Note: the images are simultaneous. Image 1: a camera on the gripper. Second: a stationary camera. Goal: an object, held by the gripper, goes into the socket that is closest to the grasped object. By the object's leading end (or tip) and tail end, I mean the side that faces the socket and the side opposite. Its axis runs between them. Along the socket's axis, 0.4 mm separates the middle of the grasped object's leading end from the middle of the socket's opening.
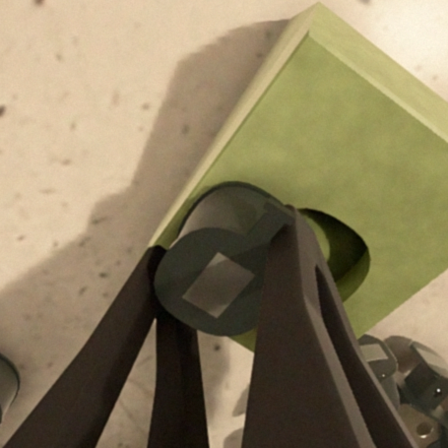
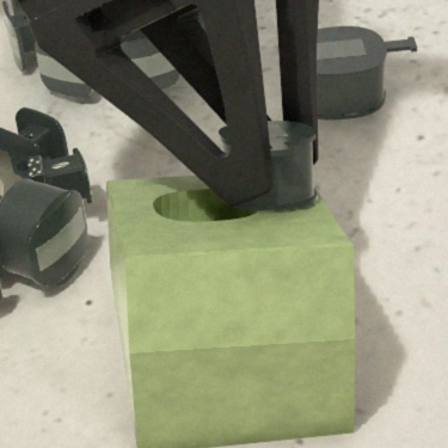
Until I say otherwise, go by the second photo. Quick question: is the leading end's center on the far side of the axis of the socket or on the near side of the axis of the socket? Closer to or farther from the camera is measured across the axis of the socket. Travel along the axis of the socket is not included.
Far side

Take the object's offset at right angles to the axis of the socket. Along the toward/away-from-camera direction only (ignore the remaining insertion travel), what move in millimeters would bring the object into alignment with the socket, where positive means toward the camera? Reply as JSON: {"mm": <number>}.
{"mm": 4.8}

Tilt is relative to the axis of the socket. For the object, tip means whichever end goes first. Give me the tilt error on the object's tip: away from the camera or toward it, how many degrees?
Toward the camera, 2°

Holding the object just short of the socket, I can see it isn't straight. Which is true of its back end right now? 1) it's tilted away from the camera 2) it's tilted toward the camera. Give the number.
1
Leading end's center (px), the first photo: (236, 235)
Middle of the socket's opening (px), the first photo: (300, 267)
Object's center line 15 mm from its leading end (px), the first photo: (222, 272)
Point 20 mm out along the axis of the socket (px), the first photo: (291, 319)
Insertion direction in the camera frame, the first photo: [0.19, -0.56, 0.80]
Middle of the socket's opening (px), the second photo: (206, 204)
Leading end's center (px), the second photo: (268, 197)
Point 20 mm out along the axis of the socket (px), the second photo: (204, 140)
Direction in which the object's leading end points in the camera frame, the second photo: [0.05, 0.97, 0.22]
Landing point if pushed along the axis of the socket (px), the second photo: (268, 198)
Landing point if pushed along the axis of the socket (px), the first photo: (236, 235)

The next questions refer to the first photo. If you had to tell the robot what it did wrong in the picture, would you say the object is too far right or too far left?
I'd say it's too far left.

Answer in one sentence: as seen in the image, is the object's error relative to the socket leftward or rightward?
Its error is leftward.
